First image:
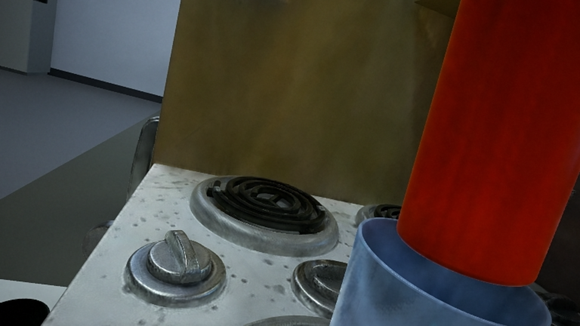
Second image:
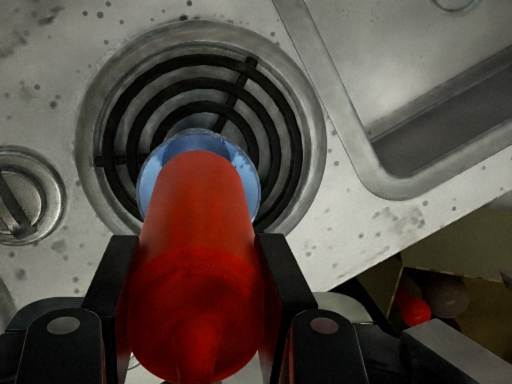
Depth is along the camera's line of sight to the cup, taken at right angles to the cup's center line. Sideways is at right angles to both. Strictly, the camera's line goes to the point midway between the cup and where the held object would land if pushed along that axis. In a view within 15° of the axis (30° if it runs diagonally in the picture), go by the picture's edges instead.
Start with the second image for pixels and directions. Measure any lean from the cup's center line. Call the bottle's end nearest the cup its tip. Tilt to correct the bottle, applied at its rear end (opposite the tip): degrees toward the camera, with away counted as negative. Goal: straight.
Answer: 5°
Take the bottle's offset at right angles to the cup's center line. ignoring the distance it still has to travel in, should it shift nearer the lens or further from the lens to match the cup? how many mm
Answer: further from the lens, 2.1 mm
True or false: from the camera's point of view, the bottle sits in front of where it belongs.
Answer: True
